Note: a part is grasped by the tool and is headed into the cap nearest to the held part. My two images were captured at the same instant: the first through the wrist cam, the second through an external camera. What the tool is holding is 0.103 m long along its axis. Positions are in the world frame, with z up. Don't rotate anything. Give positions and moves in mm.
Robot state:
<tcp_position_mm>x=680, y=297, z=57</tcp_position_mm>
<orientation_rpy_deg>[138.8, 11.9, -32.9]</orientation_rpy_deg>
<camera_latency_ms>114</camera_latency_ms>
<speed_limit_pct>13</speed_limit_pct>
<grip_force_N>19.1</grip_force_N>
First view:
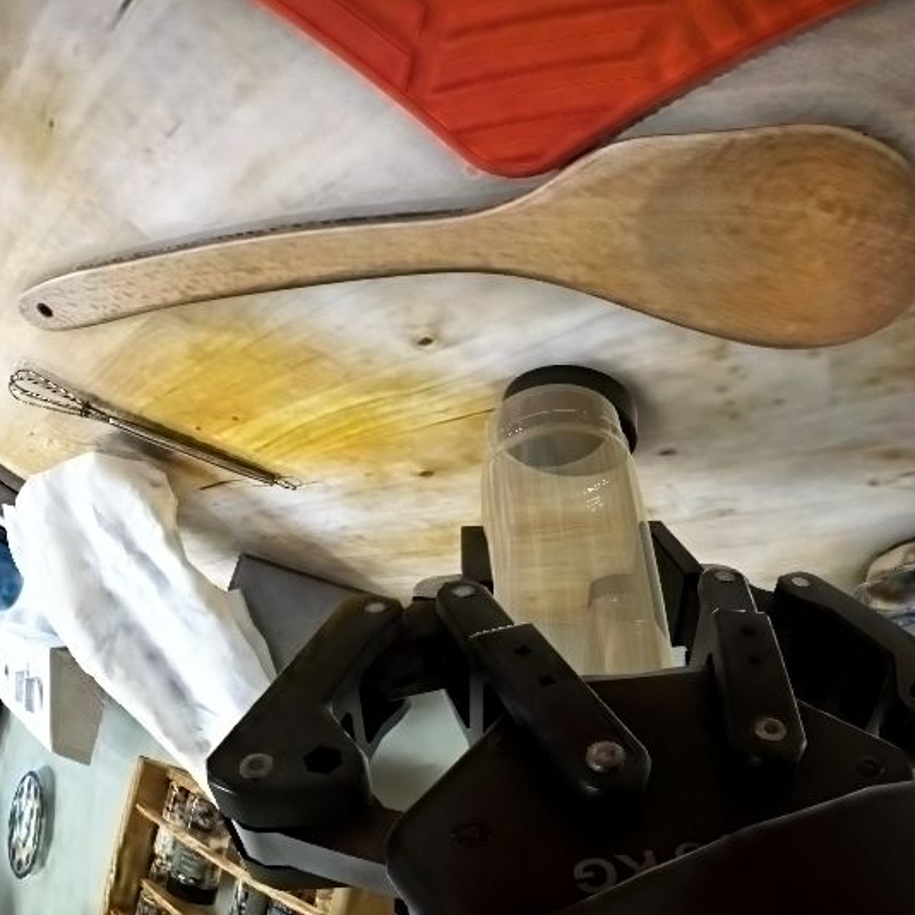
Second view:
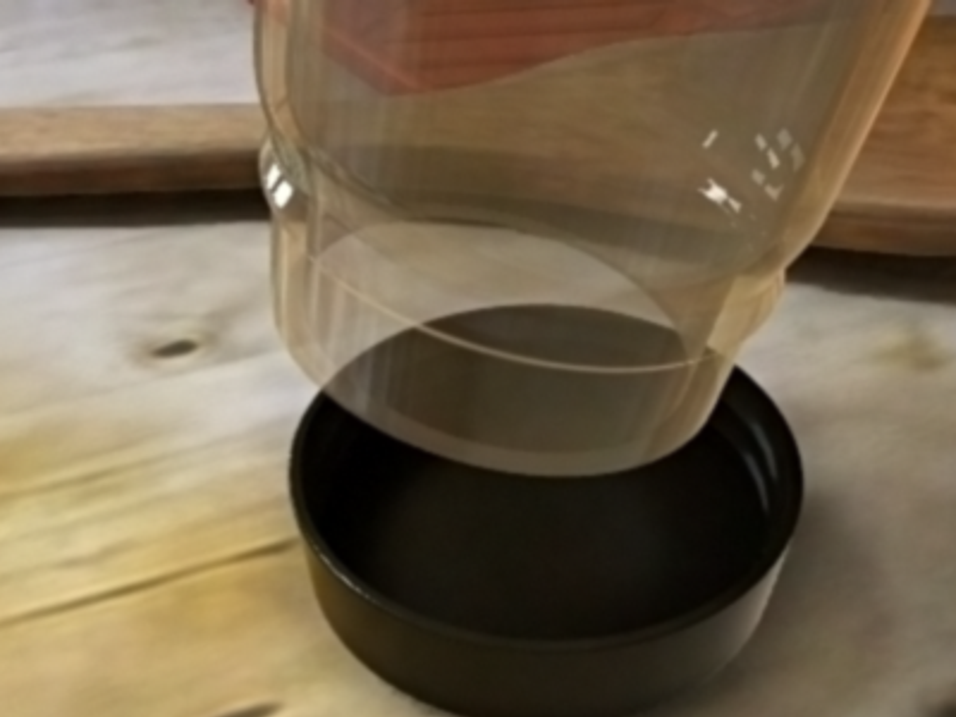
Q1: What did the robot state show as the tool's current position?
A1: x=680, y=297, z=57
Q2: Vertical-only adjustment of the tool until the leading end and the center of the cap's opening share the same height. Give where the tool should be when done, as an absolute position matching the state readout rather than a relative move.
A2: x=680, y=297, z=51
